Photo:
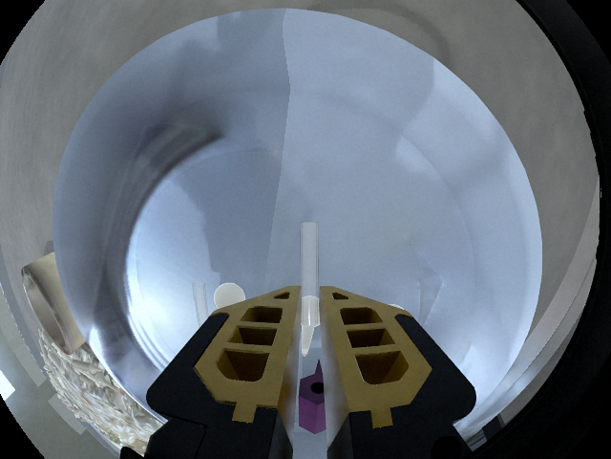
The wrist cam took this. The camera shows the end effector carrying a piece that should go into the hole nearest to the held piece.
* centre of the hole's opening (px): (318, 387)
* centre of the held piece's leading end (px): (309, 322)
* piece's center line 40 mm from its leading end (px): (309, 224)
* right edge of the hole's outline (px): (326, 387)
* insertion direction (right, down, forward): [-0.01, 0.96, 0.28]
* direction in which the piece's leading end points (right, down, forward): [0.00, 1.00, 0.08]
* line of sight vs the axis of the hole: 36 degrees
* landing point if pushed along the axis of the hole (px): (307, 385)
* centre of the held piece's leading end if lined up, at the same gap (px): (322, 325)
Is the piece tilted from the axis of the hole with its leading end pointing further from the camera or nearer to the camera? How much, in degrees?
nearer, 12 degrees
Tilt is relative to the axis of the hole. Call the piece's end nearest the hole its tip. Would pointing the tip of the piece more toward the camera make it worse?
Yes
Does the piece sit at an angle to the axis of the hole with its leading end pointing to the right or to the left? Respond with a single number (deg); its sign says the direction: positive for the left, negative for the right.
-1
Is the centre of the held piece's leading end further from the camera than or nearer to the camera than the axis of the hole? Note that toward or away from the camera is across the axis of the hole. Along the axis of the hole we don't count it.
further
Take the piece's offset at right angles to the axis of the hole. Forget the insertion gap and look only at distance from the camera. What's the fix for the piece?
Move it toward the camera.
